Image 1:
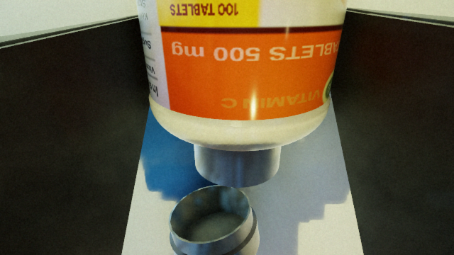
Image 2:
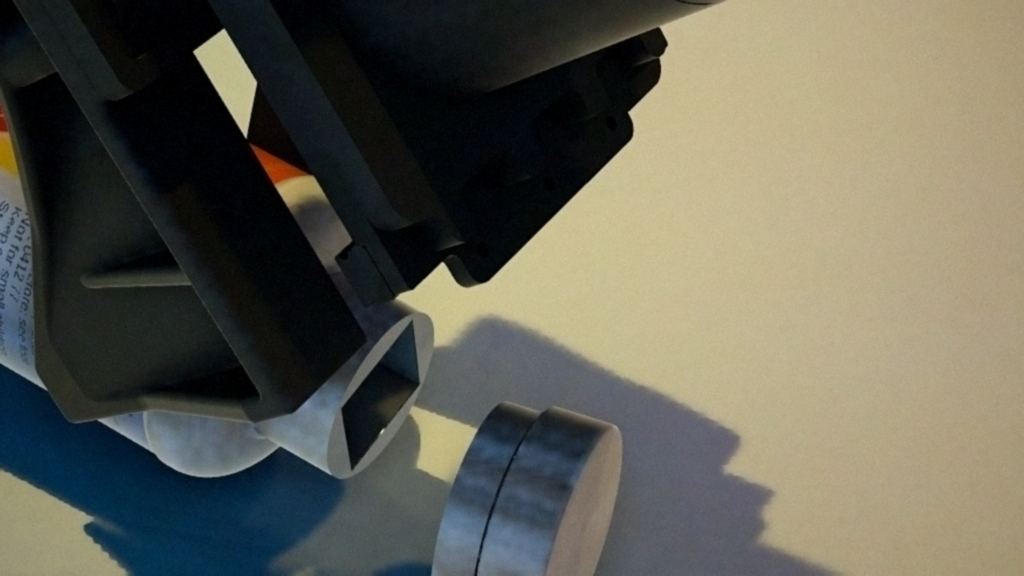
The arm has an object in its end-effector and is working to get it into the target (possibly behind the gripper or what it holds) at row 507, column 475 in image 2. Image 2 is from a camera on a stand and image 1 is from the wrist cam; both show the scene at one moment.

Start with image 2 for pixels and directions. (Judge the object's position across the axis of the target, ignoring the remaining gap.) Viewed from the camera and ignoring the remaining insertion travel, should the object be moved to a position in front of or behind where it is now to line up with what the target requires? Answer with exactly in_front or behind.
in_front
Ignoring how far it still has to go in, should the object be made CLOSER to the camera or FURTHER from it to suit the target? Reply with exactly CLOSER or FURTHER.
CLOSER
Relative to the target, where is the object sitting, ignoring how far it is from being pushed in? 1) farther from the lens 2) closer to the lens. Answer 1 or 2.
1
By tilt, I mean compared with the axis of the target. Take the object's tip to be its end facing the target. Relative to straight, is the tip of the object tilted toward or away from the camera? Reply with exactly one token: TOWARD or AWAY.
TOWARD
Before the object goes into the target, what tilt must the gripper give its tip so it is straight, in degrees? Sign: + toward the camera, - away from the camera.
-3.5°
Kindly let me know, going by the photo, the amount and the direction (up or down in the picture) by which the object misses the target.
Up, 13 mm
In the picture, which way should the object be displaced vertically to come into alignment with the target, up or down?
Down
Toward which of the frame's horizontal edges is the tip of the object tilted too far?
Toward the bottom edge
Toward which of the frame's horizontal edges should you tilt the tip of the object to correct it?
Toward the top edge
